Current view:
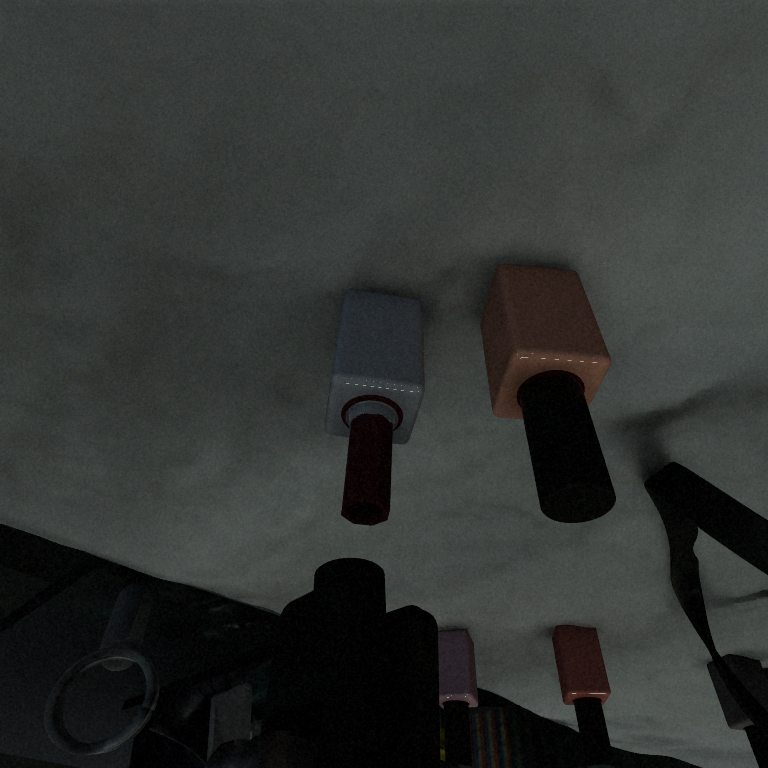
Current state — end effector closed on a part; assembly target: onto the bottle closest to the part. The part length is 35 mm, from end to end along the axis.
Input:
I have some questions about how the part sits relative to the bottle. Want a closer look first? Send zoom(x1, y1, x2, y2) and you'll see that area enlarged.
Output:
zoom(260, 450, 400, 590)
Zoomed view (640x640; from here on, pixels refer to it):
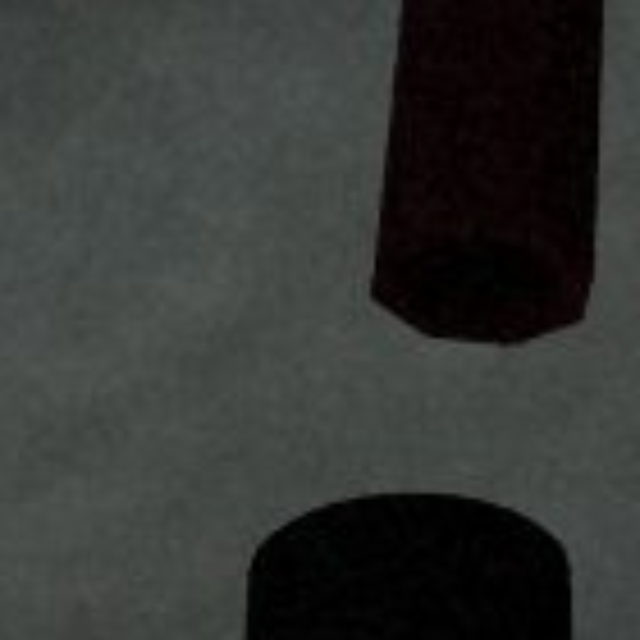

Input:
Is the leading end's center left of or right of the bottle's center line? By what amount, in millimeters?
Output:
3 mm left

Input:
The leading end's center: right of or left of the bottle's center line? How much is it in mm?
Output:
3 mm left

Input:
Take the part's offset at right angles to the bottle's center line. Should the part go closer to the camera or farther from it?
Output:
Closer

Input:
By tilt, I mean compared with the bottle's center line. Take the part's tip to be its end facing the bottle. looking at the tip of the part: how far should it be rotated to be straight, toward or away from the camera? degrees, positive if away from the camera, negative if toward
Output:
-2.1°
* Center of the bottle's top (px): (482, 287)
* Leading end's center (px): (410, 570)
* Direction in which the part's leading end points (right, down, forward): [-0.04, -0.69, 0.73]
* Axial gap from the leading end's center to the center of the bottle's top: 14 mm
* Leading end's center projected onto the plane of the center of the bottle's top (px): (430, 332)
